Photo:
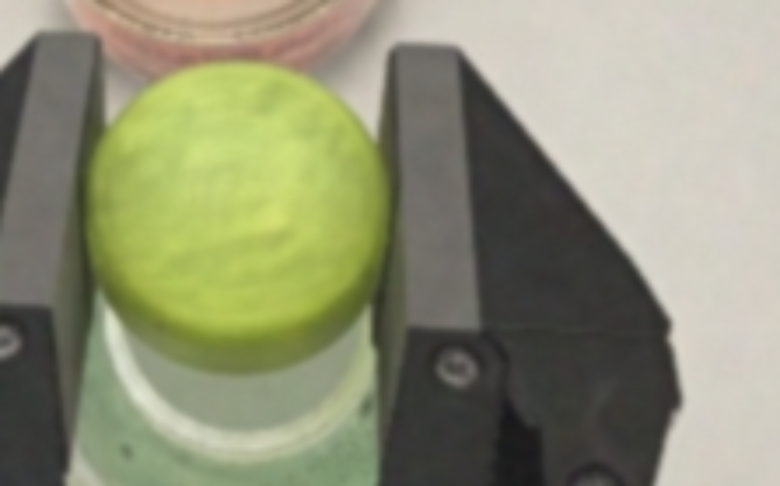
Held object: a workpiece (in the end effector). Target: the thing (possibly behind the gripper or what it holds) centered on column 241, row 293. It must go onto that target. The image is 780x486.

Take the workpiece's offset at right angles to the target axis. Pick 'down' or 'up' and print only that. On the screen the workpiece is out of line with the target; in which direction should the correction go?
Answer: down
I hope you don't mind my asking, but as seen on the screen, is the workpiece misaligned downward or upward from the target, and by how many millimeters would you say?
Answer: Upward, 6 mm
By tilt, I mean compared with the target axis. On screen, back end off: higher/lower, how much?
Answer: Higher, 5°
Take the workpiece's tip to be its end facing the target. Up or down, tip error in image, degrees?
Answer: Down 5°
